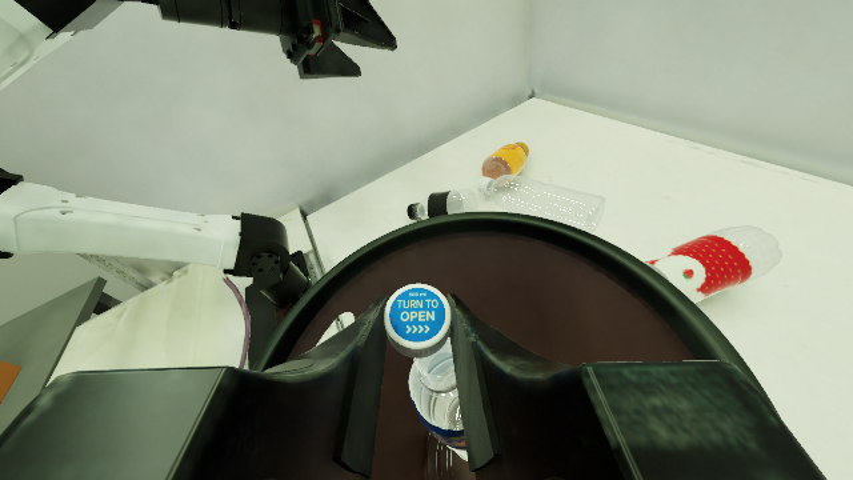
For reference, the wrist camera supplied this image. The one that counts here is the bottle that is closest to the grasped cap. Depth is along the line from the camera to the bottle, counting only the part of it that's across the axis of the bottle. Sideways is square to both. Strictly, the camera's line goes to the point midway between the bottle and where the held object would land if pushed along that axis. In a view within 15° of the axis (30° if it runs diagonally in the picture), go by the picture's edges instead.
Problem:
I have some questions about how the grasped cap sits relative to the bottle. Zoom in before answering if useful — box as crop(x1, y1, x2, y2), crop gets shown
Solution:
crop(360, 280, 510, 430)
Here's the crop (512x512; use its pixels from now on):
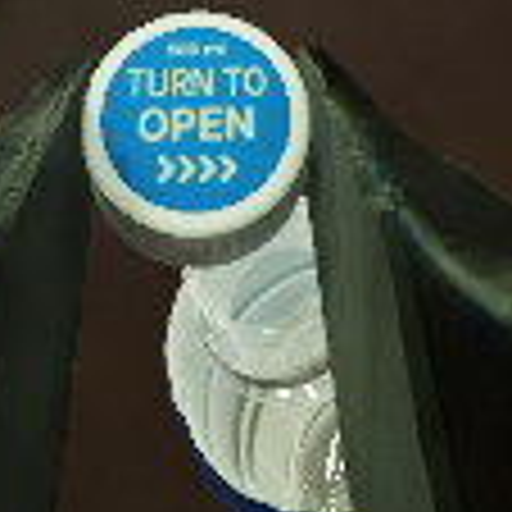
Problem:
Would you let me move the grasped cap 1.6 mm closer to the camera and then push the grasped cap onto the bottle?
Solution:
Not yet. Swing the grasped cap's top 8° left and 15° farther from the camera, pivoting on its leading end. Then make that move, and slide it straight on.
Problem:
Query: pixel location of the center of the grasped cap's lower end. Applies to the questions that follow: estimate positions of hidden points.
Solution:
(198, 152)
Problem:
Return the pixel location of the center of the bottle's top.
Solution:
(255, 253)
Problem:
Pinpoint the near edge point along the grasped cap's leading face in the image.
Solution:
(252, 254)
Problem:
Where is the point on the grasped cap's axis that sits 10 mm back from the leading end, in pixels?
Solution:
(197, 127)
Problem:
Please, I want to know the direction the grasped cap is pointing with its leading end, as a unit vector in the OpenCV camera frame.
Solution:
[0.00, 0.57, 0.82]
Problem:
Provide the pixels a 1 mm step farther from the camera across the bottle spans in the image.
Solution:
5.9
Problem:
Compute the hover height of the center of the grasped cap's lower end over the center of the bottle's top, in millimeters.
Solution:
32.7 mm
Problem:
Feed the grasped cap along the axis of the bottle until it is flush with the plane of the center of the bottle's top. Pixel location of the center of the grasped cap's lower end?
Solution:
(252, 245)
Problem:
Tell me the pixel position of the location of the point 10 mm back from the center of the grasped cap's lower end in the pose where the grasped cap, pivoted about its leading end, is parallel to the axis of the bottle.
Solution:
(178, 117)
